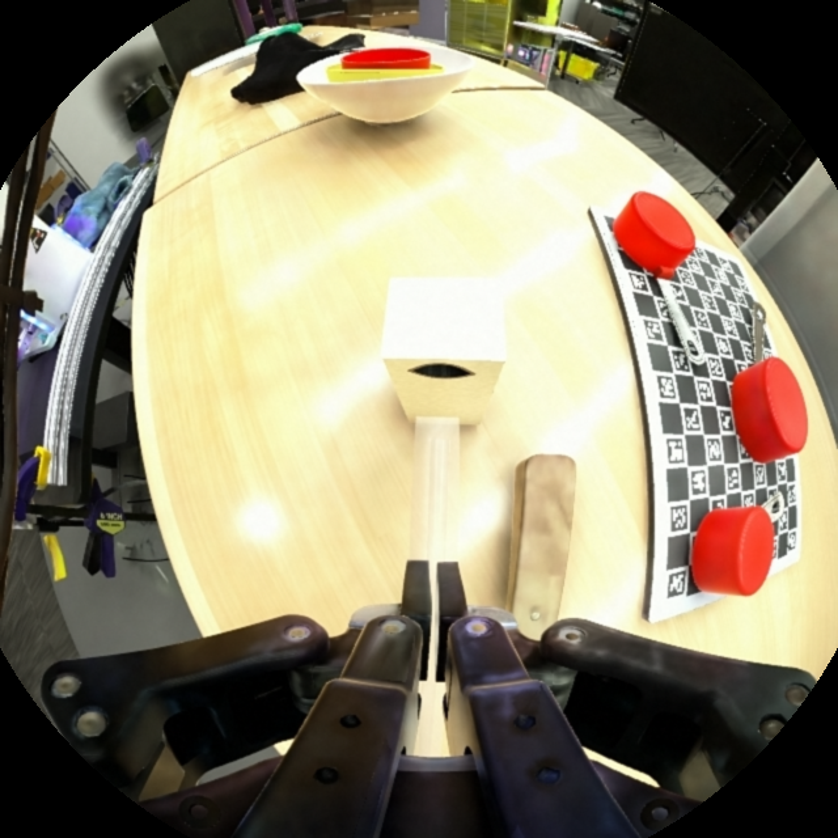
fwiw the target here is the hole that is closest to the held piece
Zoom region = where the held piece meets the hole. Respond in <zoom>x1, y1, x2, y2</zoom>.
<zoom>330, 320, 590, 580</zoom>
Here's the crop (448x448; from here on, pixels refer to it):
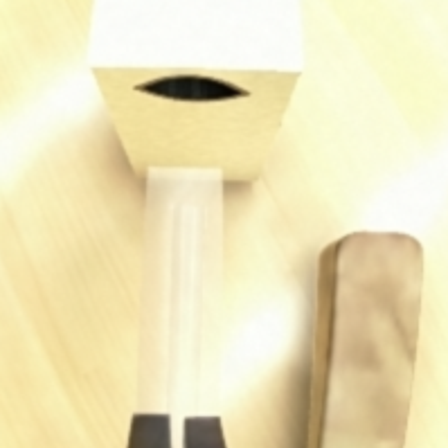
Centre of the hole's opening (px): (192, 89)
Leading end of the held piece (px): (184, 167)
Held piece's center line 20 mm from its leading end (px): (182, 276)
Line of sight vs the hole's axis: 67°
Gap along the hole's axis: 13.1 mm
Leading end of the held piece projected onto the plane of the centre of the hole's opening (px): (187, 100)
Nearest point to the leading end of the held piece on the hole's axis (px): (190, 159)
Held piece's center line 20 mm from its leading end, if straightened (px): (180, 277)

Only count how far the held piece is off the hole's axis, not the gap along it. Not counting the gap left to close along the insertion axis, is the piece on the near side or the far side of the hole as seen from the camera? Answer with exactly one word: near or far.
far

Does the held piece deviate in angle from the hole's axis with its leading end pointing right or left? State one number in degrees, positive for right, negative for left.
-1

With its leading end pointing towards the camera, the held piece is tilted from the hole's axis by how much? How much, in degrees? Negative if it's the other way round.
+14

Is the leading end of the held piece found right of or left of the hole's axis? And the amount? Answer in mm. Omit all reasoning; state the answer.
0.8 mm left
